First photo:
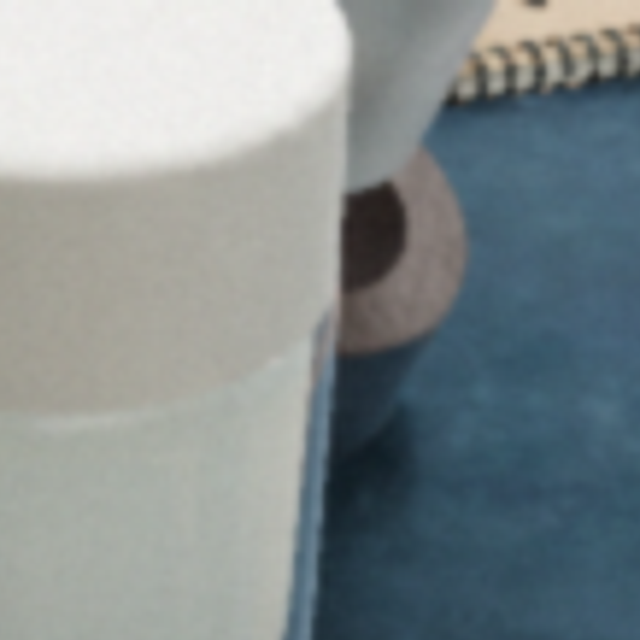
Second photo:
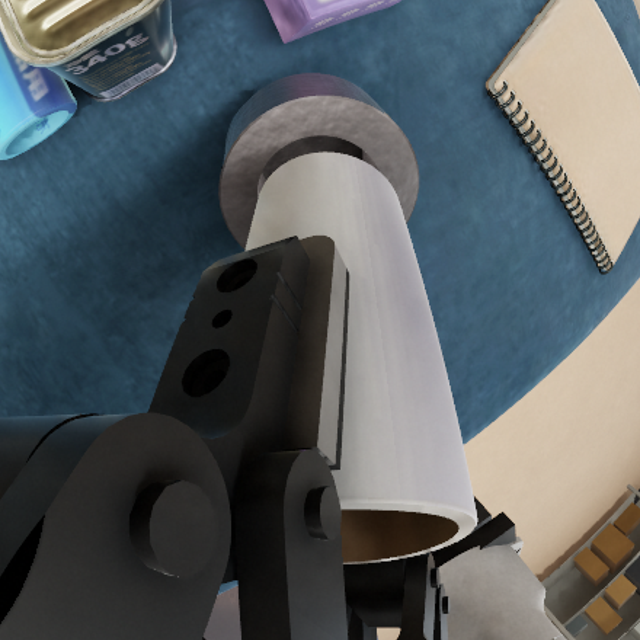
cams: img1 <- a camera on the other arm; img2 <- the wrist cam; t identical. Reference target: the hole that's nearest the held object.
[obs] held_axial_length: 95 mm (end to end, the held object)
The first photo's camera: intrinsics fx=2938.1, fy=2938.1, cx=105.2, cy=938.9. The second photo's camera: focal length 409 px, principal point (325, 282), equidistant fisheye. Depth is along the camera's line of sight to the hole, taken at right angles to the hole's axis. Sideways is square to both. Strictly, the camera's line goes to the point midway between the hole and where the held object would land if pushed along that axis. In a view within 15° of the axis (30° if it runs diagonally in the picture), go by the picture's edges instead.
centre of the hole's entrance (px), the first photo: (300, 206)
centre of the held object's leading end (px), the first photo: (315, 101)
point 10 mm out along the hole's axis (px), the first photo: (315, 177)
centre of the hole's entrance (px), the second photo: (321, 195)
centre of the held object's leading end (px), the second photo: (329, 219)
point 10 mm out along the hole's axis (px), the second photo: (325, 208)
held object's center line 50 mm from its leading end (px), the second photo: (332, 339)
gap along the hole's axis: 3.0 cm
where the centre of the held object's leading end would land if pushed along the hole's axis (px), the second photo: (318, 179)
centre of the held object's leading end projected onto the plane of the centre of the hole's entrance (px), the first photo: (270, 193)

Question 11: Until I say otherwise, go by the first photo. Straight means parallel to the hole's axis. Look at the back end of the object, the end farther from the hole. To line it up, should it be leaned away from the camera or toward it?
Away

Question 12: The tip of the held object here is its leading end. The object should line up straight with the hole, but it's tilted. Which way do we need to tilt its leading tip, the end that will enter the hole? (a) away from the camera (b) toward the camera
b
